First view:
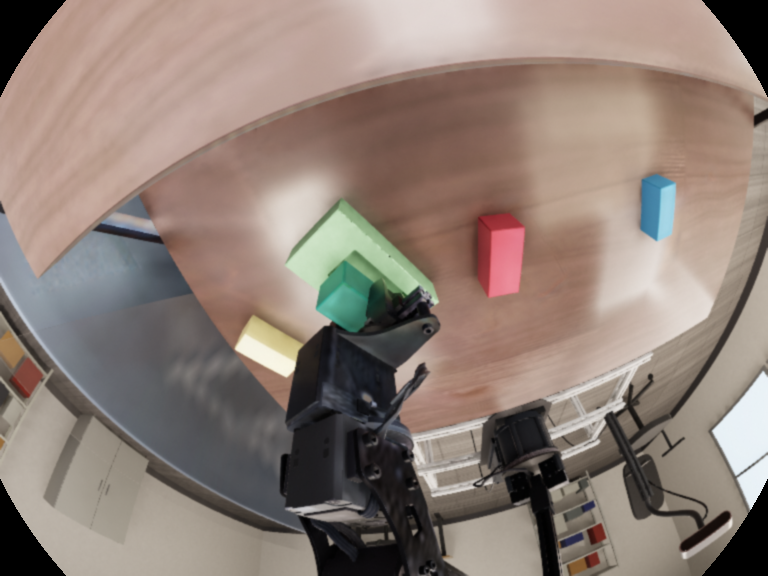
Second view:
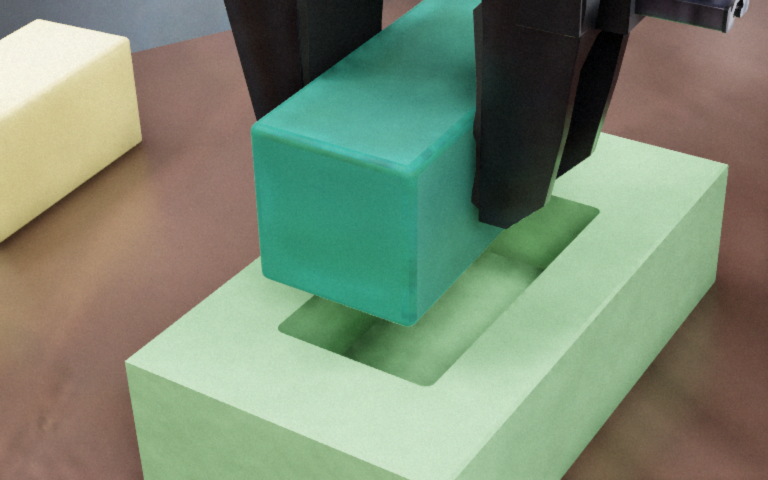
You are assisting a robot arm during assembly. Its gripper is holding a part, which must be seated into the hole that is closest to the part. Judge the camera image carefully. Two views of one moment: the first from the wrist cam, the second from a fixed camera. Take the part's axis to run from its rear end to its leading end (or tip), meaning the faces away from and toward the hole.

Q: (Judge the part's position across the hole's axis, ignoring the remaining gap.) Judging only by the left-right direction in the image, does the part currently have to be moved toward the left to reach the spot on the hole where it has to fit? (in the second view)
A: No

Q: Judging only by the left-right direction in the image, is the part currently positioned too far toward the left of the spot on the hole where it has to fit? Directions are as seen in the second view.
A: Yes

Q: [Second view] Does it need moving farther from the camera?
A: No.

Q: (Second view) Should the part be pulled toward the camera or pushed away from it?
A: pulled

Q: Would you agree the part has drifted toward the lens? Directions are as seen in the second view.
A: No

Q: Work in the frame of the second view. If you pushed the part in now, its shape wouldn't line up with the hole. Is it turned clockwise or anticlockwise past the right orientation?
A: It's turned anticlockwise past it.

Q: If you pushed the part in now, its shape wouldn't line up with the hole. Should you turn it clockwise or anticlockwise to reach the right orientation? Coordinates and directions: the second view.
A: Turn it clockwise.
